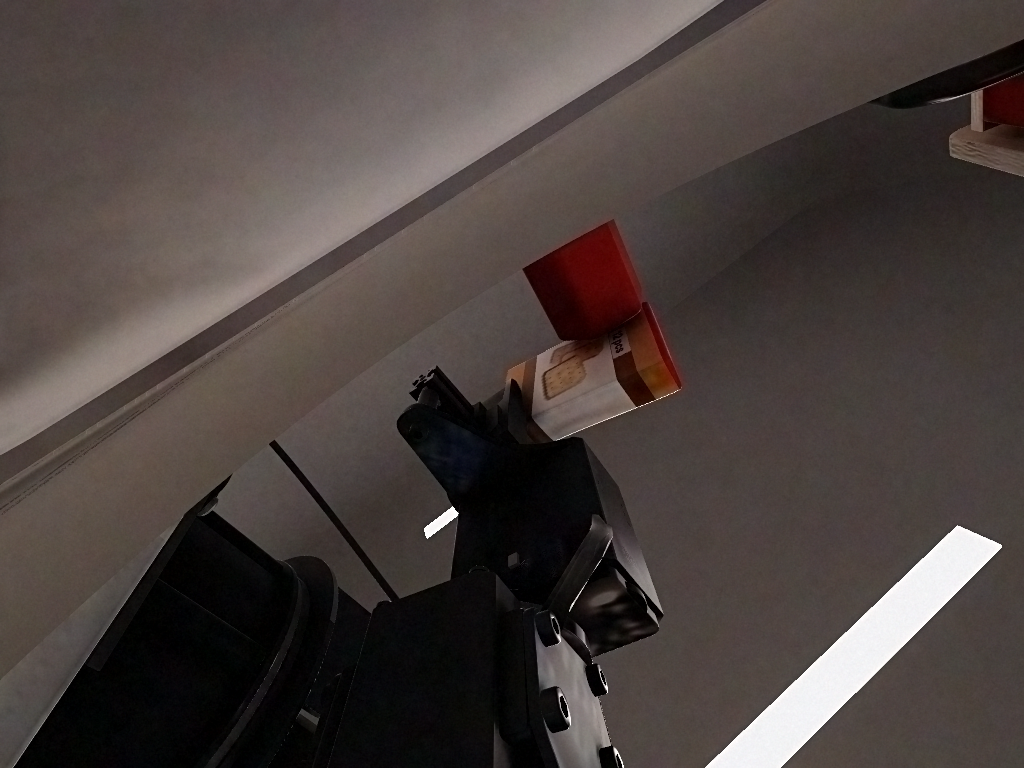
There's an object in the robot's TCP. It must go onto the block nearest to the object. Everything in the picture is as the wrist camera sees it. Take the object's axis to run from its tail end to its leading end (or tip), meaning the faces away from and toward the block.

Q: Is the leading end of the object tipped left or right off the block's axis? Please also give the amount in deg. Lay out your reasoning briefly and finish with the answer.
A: Leading end at [571, 364]
10 mm back along its center line: [582, 381]
If it were straight, that would be at [580, 382]
The difference has a component of 2.1 px right
At about 2.31 px/mm, that's 2.1 / 2.31 = 0.9 mm
Its tail end leans asin(0.9 / 10) = 5° that way, so its leading end points left
So: 5 degrees left
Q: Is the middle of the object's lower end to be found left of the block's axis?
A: Yes
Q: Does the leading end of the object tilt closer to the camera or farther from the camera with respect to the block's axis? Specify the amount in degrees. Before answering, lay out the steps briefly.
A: Leading end at [571, 364]
10 mm back along its center line: [582, 381]
If it were straight, that would be at [580, 382]
The difference has a component of 0.2 px farther from the camera
At about 1.14 px/mm, that's 0.2 / 1.14 = 0.2 mm
Its tail end leans asin(0.2 / 10) = 1° that way, so its leading end points closer to the camera
So: 1 degree closer
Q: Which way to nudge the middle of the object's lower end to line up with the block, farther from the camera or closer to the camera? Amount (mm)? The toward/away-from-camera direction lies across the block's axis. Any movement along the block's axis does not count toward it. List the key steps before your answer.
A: Leading end at [571, 364], block at [601, 315]
Gap along the axis ≈ 5.2 mm
Pushed straight on, it lands at [565, 354]
Its miss has a component of 18.7 px closer to the camera
Scale that way ≈ 0.93 px/mm
Offset = 18.7 / 0.93 = 20.1 mm
So: 20.1 mm farther
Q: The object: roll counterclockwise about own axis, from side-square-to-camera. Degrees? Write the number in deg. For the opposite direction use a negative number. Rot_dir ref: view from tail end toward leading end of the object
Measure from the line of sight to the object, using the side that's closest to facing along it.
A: 18
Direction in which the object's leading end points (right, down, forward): [-0.56, -0.71, -0.42]
